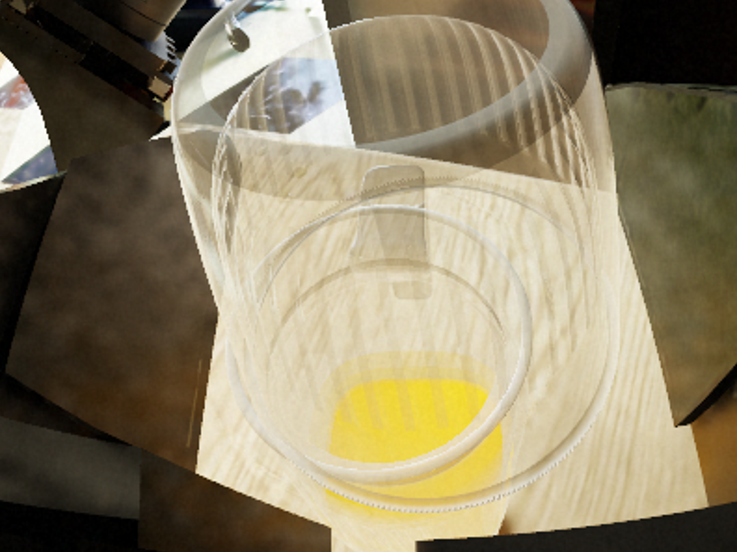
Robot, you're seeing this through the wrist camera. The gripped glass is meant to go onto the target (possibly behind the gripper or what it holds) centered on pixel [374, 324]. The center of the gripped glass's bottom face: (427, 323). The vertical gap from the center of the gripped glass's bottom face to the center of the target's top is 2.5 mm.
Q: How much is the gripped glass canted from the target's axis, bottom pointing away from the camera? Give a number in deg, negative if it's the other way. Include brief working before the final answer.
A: If it were straight, the gripped glass would be seen about 28° from end-on
It's seen about 30° from end-on
Its top leans 30 - 28 = 2° further from the camera, so its bottom points nearer to the camera
Answer: -2
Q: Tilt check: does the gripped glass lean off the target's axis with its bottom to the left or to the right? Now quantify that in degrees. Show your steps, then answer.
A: Bottom at (427, 323)
50 mm back along its center line: (399, 172)
If it were straight, that would be at (408, 176)
The difference has a component of 7.8 px to the left
At about 6.15 px/mm, that's 7.8 / 6.15 = 1.3 mm
Its top leans asin(1.3 / 50) = 1° that way, so its bottom points to the right
Answer: Right, 1 degree
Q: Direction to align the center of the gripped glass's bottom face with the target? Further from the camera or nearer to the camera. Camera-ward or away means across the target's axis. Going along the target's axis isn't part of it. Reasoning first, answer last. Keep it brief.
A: Bottom at (427, 323), target at (374, 324)
Gap along the axis ≈ 2.5 mm
Pushed straight on, it lands at (428, 328)
Its miss has a component of 15.0 px nearer to the camera
Scale that way ≈ 3.69 px/mm
Offset = 15.0 / 3.69 = 4.1 mm
Answer: Further
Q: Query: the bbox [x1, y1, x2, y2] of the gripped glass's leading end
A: [247, 183, 618, 514]
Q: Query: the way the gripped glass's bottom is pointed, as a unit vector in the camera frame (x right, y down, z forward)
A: [0.17, 0.57, 0.81]
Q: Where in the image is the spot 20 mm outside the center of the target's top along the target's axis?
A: (360, 280)
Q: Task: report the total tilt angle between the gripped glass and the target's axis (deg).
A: 2 degrees
